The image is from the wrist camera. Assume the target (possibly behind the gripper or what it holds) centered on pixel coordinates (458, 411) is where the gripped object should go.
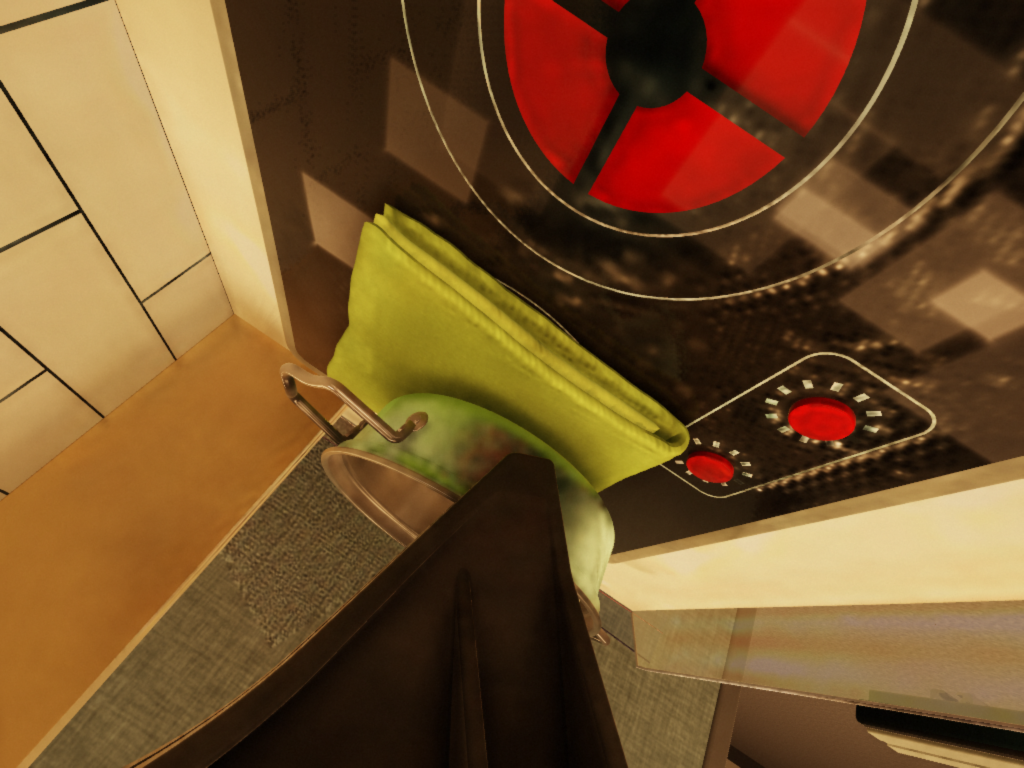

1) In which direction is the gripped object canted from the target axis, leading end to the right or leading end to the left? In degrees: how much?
0°

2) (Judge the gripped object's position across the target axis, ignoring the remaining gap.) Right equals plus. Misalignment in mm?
23.1 mm

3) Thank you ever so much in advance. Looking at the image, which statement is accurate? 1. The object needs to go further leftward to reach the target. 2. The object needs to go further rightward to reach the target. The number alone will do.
1

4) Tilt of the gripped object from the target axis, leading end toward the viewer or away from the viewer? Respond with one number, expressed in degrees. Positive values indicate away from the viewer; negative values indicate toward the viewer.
-1

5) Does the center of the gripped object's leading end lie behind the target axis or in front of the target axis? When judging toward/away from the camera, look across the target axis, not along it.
Behind
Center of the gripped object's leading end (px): (497, 473)
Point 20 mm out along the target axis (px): (425, 457)
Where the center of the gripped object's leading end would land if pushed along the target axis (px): (508, 455)
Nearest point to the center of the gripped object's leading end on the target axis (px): (445, 429)
